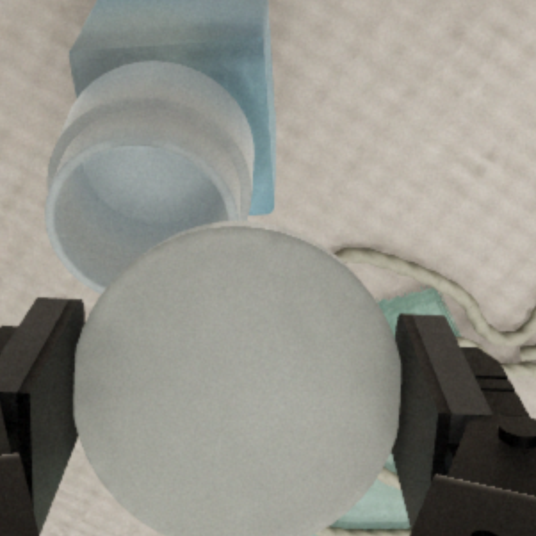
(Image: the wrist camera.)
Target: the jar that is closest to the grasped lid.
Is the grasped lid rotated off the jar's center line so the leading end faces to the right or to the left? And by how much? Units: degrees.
4° right

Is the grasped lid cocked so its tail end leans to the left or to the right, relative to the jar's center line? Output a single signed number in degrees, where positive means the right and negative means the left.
-4

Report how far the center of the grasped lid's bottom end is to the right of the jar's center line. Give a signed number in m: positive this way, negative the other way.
0.0231

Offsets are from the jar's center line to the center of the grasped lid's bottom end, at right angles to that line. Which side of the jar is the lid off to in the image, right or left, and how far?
Right, 23.1 mm

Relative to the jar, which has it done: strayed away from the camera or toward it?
toward

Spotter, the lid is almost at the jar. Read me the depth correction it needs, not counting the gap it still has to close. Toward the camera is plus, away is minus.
-14.6 mm

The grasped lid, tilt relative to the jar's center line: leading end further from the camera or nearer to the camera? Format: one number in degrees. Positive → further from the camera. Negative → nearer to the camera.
27

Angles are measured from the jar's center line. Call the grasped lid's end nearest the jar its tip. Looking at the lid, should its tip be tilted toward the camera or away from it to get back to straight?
toward
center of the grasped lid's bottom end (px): (239,369)
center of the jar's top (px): (141,225)
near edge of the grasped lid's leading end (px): (267,222)
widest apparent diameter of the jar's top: 197 px
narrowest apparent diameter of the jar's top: 165 px
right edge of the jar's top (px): (238,240)
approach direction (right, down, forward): [0.05, -0.53, 0.84]
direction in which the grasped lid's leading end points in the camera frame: [0.05, -0.09, 0.99]
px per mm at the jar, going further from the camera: 3.7
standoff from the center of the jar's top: 0.0659 m
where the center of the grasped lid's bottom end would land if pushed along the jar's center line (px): (249,185)
